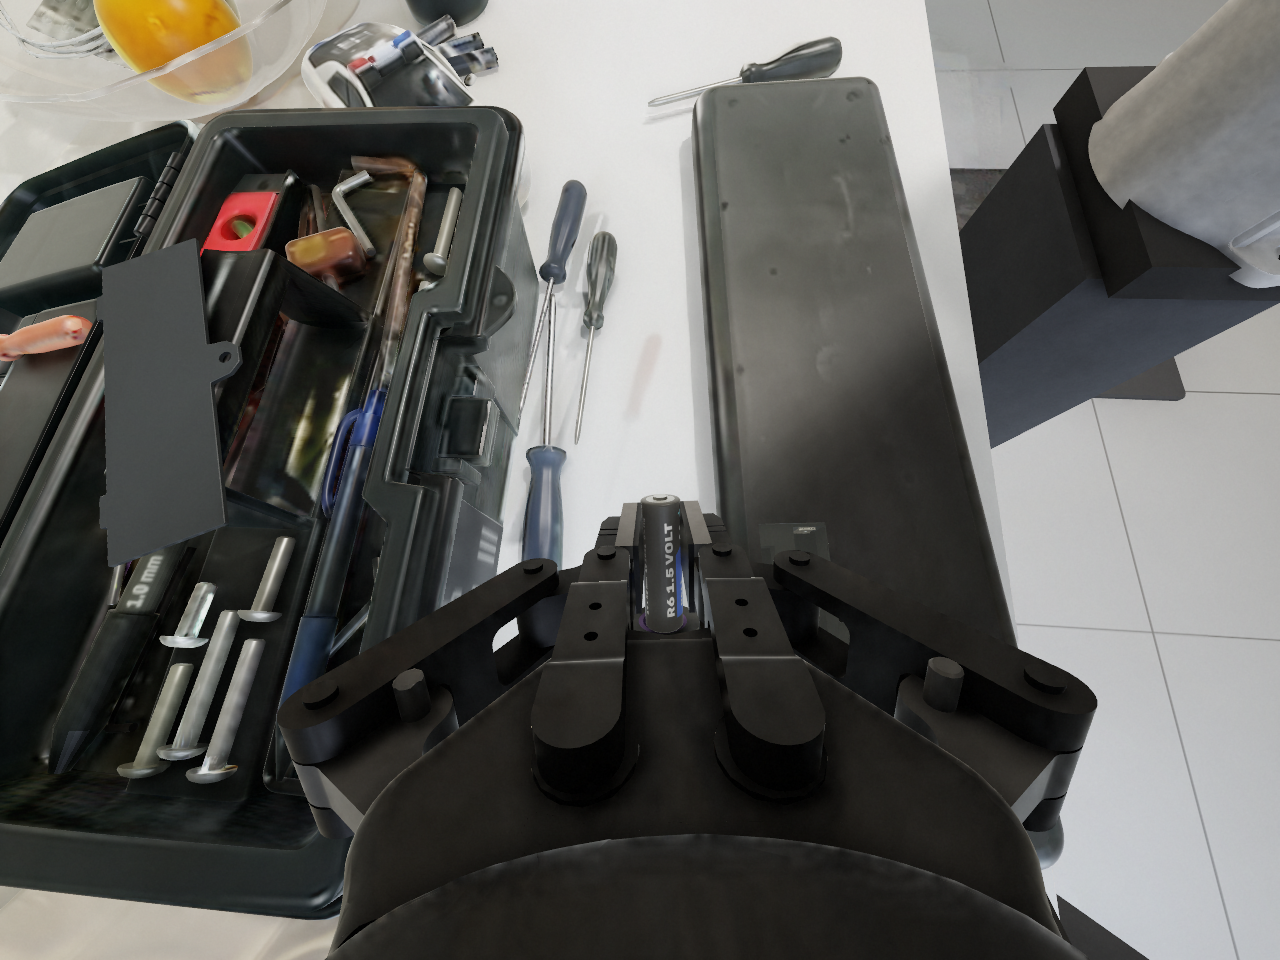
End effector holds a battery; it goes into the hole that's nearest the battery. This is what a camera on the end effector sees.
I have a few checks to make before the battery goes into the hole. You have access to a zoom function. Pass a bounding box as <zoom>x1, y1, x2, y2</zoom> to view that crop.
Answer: <zoom>550, 490, 730, 670</zoom>
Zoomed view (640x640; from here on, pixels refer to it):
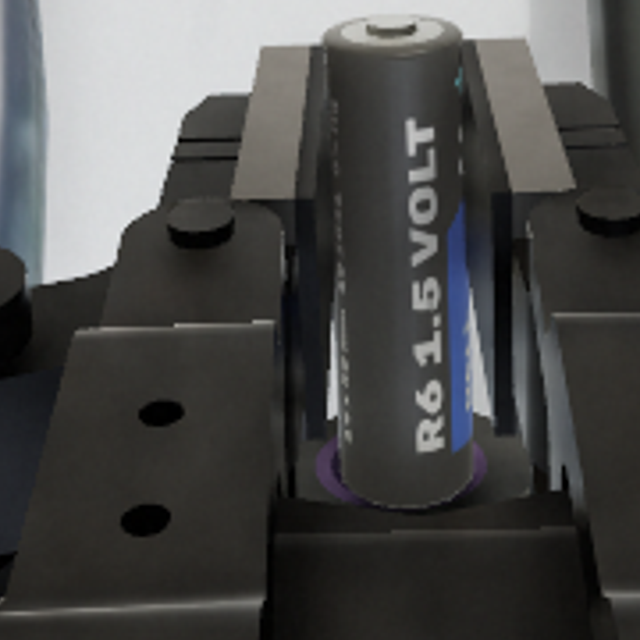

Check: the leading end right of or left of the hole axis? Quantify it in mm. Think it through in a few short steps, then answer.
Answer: Leading end at (407, 474), hole at (400, 463)
Gap along the axis ≈ 1.0 mm
Pushed straight in, it lands at (407, 483)
Its miss has a component of 6.5 px right
Scale that way ≈ 9.4 px/mm
Offset = 6.5 / 9.4 = 0.7 mm
So: Right, 0.7 mm

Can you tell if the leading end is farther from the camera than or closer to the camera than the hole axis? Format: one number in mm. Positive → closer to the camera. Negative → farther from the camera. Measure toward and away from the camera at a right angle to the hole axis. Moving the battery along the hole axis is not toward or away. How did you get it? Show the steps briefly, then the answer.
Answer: Leading end at (407, 474), hole at (400, 463)
Gap along the axis ≈ 1.0 mm
Pushed straight in, it lands at (407, 483)
Its miss has a component of 19.9 px closer to the camera
Scale that way ≈ 5.07 px/mm
Offset = 19.9 / 5.07 = 3.9 mm
So: +3.9
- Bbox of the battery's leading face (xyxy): [340, 439, 473, 511]
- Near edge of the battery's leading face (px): (408, 511)
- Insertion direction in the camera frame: [0.03, 0.97, 0.22]
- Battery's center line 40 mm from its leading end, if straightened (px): (398, 111)
